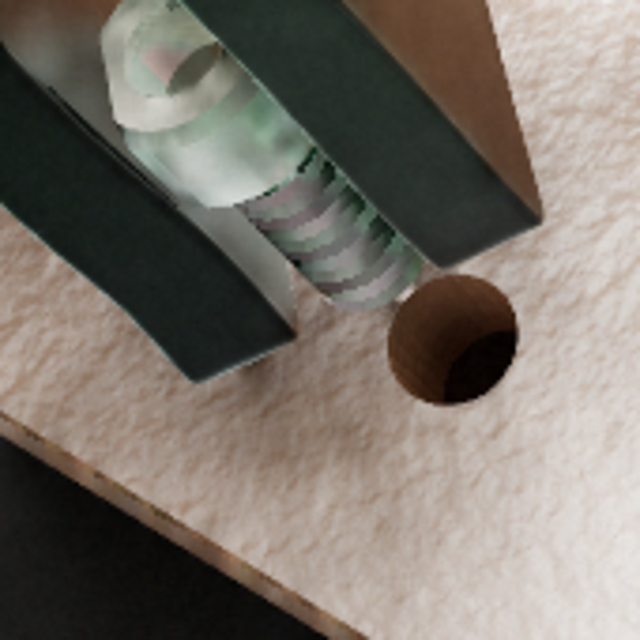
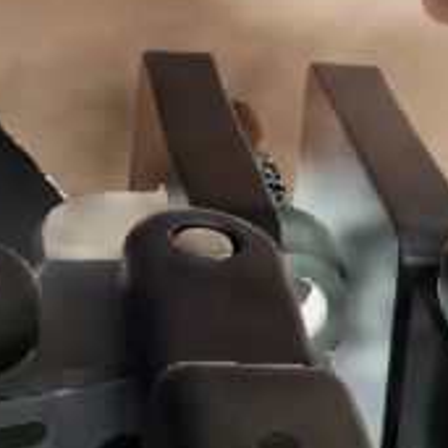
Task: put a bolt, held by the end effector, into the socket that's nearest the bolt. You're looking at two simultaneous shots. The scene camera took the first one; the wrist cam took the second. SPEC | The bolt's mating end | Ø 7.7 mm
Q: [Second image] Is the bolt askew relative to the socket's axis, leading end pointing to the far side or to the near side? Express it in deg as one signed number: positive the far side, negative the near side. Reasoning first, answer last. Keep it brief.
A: If it were straight, the bolt would be seen about 42° from end-on
It's seen about 28° from end-on
Its back end leans 42 - 28 = 14° to the near side, so its leading end points to the far side
So: 14

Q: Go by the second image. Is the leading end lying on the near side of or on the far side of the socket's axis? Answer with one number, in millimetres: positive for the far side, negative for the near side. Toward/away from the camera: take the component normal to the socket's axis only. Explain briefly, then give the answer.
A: The second image: leading end at (241, 181), socket at (224, 132)
The first image: leading end at (371, 256), socket at (452, 339)
Let g be the gap along the axis, d the offset away from the second image's camera, and s the offset to the right in the second image
s ≈ 0.0 mm
In the second image it looks 5.2 mm out along the axis: 0.64 g + 0.77 d = 5.2
In the first image it looks 7.1 mm out along the axis: 0.43 g - 0.9 d - 0.04 s = 7.1
Solving: g = 11.2 mm, d = -2.5 mm
So: -2.5
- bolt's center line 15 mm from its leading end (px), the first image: (256, 133)
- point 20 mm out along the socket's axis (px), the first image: (348, 236)
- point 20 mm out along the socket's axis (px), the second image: (268, 259)
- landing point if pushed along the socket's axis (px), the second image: (218, 115)
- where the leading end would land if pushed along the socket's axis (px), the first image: (428, 312)

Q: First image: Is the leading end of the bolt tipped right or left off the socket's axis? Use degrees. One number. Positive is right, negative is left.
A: 8

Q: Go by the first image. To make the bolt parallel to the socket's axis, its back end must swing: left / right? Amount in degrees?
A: 8 degrees right
